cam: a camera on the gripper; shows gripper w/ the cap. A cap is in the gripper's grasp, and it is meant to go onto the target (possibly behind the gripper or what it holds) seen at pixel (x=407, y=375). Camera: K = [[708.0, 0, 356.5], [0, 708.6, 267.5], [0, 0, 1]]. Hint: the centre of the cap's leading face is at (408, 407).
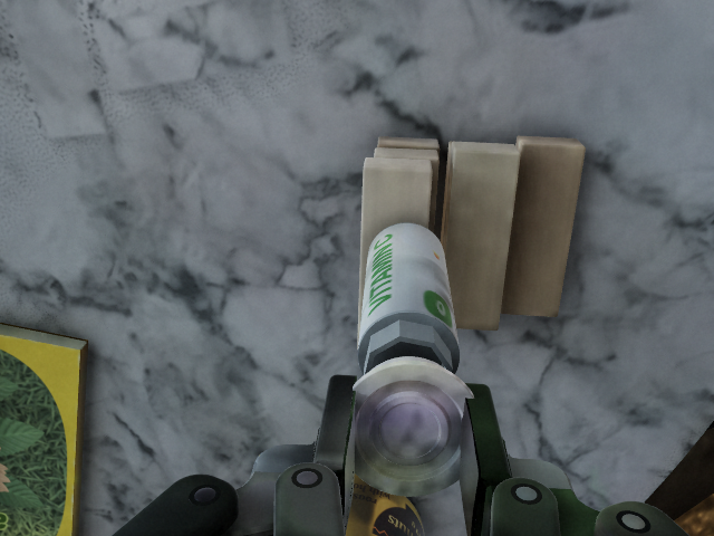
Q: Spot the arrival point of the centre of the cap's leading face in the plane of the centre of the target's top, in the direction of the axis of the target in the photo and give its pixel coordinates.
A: (408, 392)
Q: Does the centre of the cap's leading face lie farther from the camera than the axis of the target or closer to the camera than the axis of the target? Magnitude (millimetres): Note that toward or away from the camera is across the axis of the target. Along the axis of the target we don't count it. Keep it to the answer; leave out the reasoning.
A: Farther, 5.2 mm
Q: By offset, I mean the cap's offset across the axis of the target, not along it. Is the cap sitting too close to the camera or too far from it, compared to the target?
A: Too far
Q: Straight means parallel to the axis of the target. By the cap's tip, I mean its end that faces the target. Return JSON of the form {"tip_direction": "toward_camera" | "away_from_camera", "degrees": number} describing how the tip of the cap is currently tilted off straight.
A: {"tip_direction": "away_from_camera", "degrees": 9}
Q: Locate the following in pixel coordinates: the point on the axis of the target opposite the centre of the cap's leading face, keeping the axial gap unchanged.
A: (407, 390)
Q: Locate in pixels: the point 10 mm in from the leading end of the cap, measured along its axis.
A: (409, 426)
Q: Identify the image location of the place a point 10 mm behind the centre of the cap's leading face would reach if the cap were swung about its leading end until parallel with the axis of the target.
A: (409, 431)
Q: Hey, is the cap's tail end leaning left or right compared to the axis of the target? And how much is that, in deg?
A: Right, 1 degree
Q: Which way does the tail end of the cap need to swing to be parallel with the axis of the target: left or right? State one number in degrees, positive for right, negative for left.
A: -1
